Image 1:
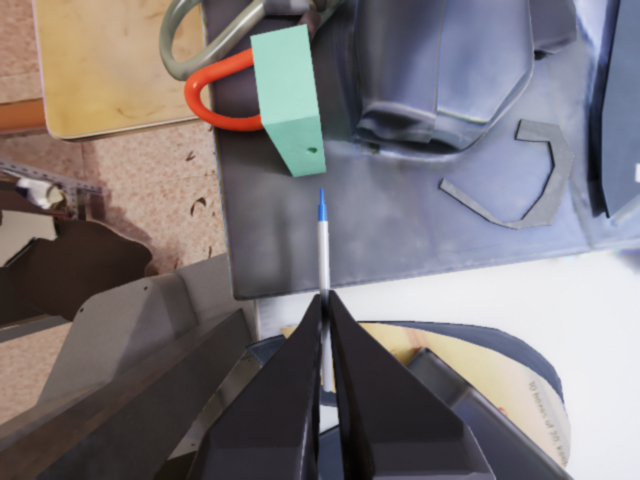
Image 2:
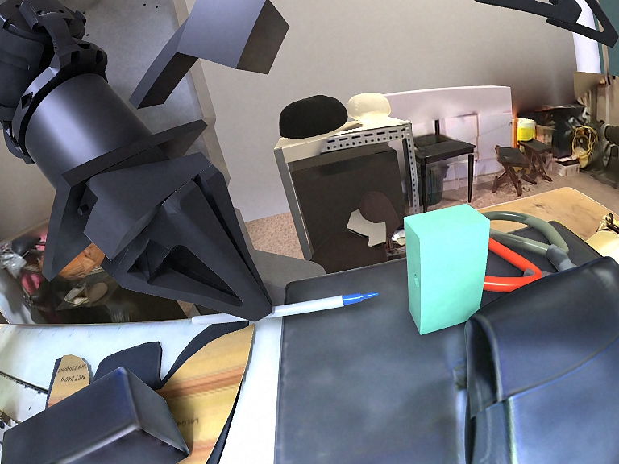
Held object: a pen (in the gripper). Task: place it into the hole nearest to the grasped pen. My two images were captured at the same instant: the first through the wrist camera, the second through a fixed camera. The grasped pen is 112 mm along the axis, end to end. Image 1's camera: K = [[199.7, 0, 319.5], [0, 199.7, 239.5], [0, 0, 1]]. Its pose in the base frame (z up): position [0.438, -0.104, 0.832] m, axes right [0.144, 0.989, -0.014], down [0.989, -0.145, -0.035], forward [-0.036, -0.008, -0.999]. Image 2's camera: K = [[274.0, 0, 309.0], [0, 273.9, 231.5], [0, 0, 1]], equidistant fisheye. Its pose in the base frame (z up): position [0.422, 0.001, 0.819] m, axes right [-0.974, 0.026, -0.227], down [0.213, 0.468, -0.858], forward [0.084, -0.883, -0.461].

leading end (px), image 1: x=321, y=188
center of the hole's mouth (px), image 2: x=416, y=280
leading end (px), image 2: x=378, y=293
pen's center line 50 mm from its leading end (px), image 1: x=324, y=279
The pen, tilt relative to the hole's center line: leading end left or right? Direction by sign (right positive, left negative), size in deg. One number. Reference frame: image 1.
6
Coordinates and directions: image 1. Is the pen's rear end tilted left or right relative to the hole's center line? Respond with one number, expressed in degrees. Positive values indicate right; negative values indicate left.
-6
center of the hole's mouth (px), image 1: x=310, y=150
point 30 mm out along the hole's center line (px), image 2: x=360, y=293
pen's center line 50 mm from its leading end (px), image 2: x=284, y=310
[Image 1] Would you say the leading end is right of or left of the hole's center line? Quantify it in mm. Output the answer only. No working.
right, 3 mm
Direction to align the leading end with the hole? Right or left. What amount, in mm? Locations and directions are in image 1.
left, 3 mm
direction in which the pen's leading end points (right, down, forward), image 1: [-0.03, -1.00, -0.04]
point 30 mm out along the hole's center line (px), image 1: x=318, y=204
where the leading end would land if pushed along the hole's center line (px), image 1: x=316, y=149
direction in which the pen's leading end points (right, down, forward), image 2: [0.95, -0.22, -0.22]
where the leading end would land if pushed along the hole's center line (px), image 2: x=418, y=283
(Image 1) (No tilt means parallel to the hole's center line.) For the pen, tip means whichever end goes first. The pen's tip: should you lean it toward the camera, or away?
away
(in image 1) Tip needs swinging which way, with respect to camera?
Away from the camera.
